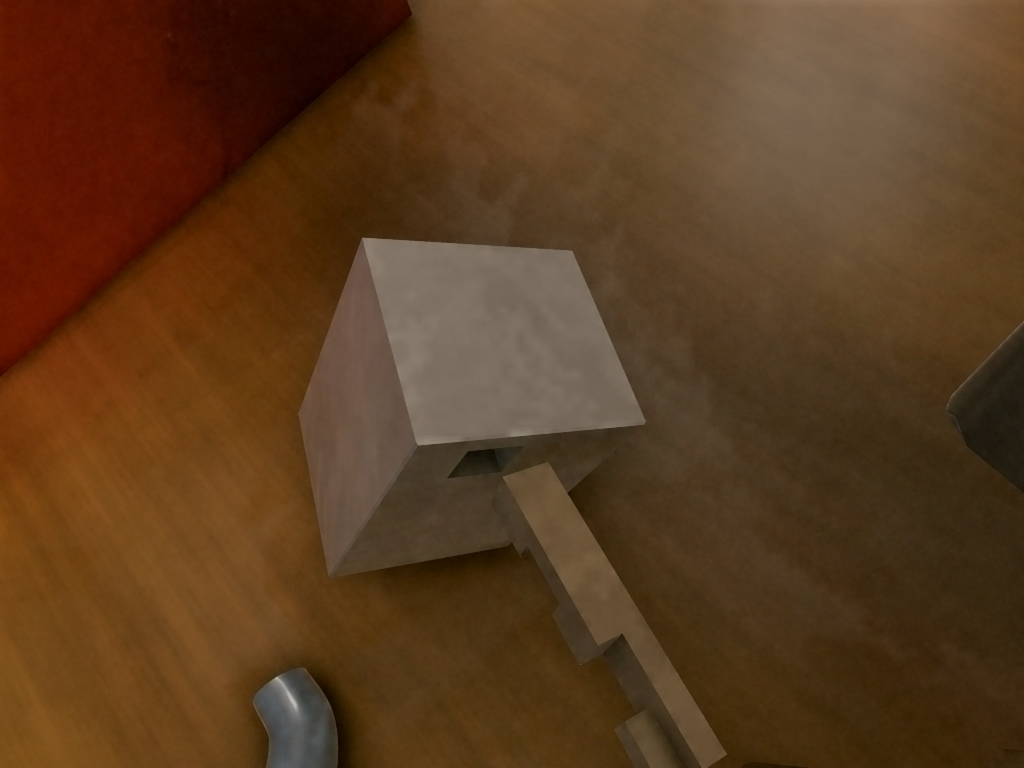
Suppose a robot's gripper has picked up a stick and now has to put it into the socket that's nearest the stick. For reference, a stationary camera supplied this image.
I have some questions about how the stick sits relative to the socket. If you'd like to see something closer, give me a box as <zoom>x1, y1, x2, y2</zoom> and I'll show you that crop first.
<zoom>370, 290, 750, 670</zoom>
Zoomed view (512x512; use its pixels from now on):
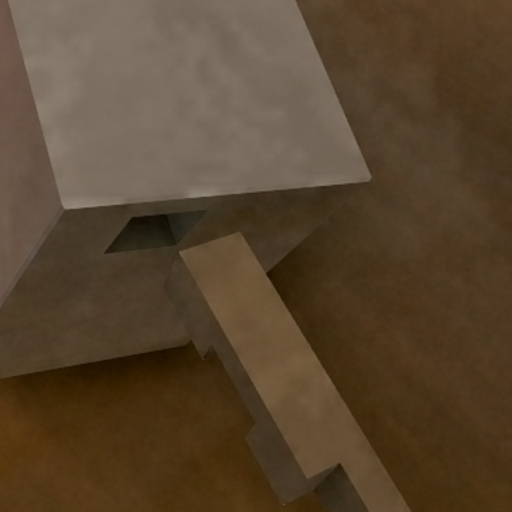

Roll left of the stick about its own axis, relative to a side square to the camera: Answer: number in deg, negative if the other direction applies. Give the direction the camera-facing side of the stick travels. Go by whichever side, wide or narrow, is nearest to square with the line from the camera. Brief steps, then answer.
Across its leading end, its midline runs from (170, 270) to (230, 249)
Square to the camera, that would run from (170, 277) to (231, 241)
So it's rolled about 29° right
Answer: -29

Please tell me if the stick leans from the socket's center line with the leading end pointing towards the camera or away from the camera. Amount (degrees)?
4 degrees away

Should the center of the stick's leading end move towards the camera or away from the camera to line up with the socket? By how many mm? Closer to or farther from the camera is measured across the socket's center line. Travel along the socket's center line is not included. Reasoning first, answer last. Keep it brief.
Leading end at (201, 259), socket at (155, 232)
Gap along the axis ≈ 5.2 mm
Pushed straight in, it lands at (189, 224)
Its miss has a component of 3.0 px away from the camera
Scale that way ≈ 2.68 px/mm
Offset = 3.0 / 2.68 = 1.1 mm
Answer: 1.1 mm towards

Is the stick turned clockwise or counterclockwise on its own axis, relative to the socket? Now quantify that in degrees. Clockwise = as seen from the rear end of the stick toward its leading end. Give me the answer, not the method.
7 degrees counterclockwise

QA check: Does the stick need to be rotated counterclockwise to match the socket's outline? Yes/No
No

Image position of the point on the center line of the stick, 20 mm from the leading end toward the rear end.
(279, 394)

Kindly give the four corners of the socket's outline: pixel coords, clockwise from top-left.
(132, 217), (208, 209), (176, 245), (103, 254)

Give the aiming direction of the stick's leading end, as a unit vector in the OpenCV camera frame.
[-0.46, -0.74, 0.48]

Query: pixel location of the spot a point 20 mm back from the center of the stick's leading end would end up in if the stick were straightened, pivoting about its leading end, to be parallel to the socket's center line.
(250, 410)
